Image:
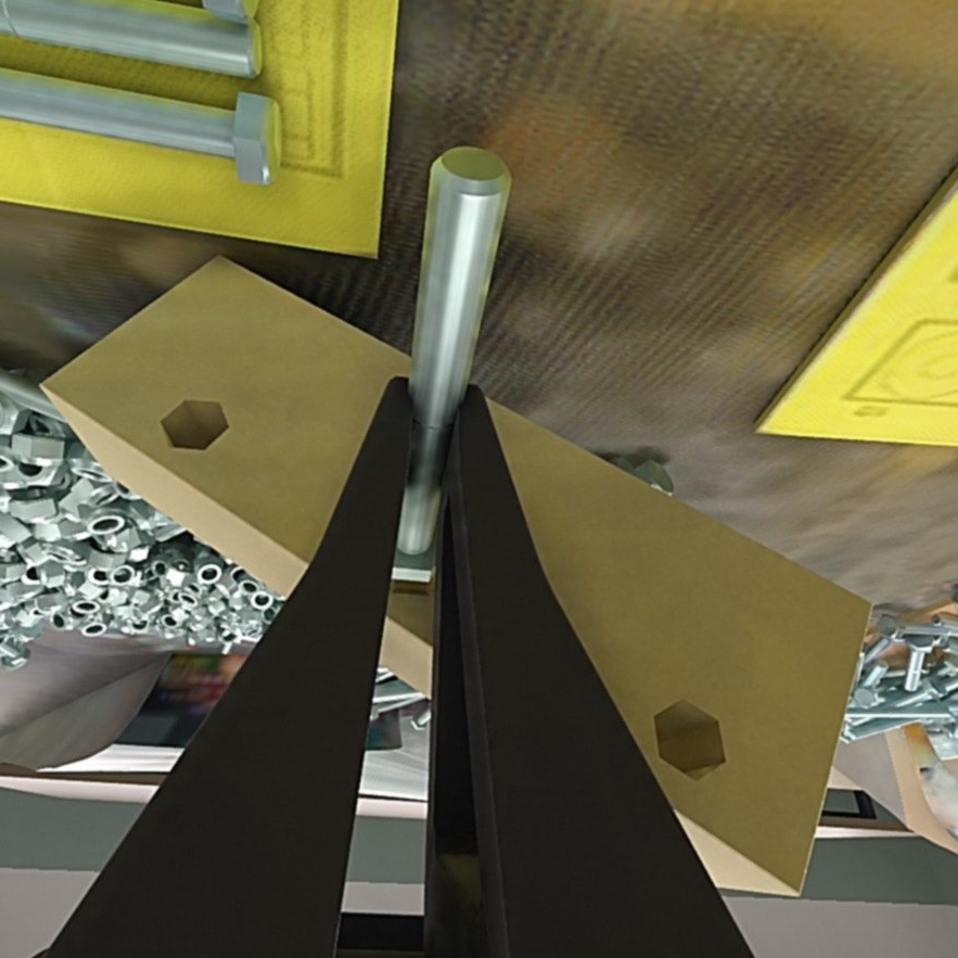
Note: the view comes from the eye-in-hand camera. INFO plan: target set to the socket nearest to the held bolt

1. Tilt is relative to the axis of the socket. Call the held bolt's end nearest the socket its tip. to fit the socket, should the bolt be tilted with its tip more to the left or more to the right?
right

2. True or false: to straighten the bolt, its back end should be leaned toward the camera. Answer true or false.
true
